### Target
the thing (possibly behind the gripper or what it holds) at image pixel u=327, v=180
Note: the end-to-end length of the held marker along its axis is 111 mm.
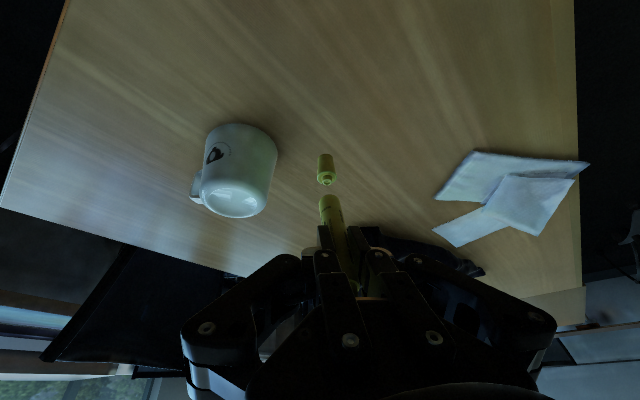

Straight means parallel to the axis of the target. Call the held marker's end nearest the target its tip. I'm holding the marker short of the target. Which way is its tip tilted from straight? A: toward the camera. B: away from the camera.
B
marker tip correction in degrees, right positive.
3
